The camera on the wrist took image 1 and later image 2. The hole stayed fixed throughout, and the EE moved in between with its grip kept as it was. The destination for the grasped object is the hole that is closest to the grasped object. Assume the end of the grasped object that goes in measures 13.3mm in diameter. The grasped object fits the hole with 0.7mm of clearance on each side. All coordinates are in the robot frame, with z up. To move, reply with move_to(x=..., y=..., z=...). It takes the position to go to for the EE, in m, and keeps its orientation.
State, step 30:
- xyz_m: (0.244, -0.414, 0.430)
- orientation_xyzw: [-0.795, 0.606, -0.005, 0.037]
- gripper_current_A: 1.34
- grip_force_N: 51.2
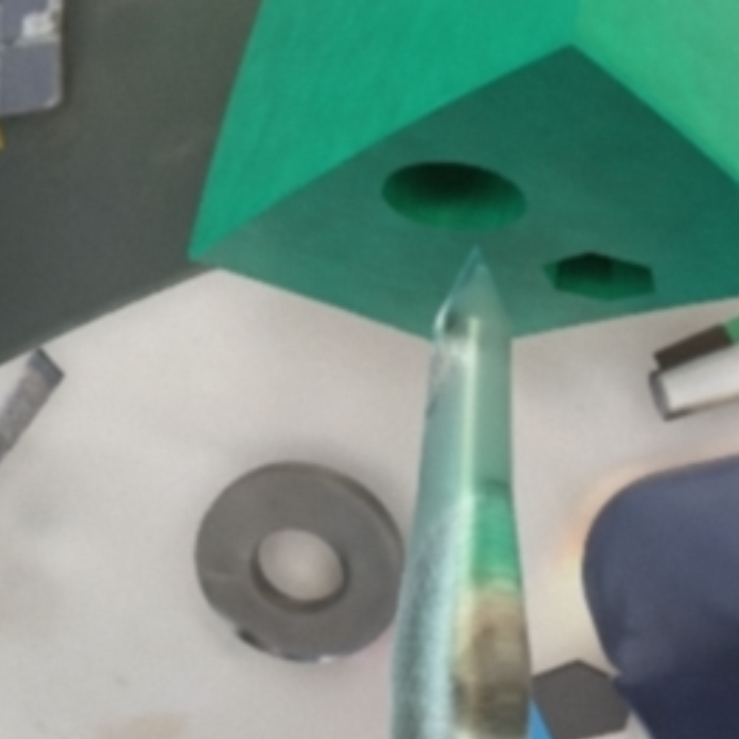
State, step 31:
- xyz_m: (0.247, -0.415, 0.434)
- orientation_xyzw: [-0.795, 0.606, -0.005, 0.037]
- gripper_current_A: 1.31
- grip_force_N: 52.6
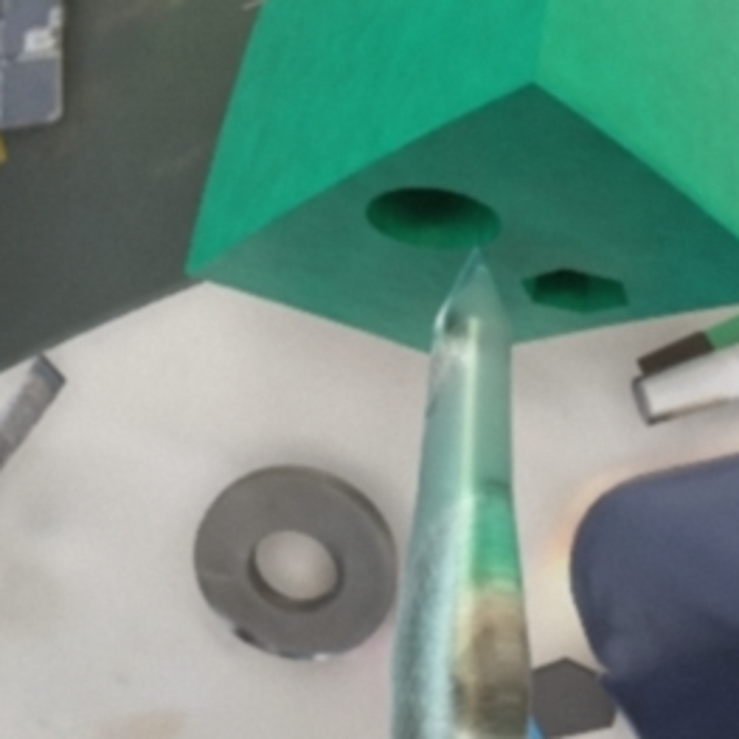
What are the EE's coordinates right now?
(0.247, -0.415, 0.434)
